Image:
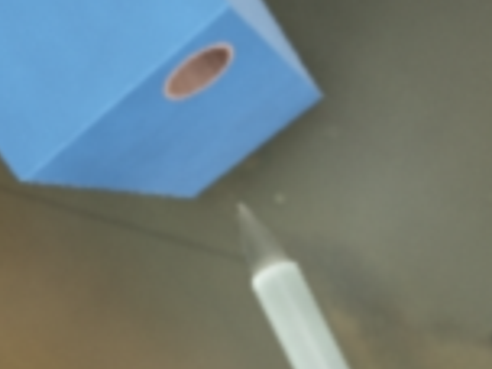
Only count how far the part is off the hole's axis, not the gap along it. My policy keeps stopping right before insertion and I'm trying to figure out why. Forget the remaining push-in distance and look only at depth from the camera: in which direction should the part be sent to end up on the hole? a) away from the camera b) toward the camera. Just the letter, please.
a
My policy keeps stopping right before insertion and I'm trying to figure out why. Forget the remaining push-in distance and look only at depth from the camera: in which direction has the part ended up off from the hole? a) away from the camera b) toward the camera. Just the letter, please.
b
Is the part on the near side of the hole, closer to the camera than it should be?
Yes
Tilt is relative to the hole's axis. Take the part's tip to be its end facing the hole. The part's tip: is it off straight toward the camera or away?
Away, by 16°.
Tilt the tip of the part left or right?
Left
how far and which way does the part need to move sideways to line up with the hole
8.4 mm right
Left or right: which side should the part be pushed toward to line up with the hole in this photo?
right
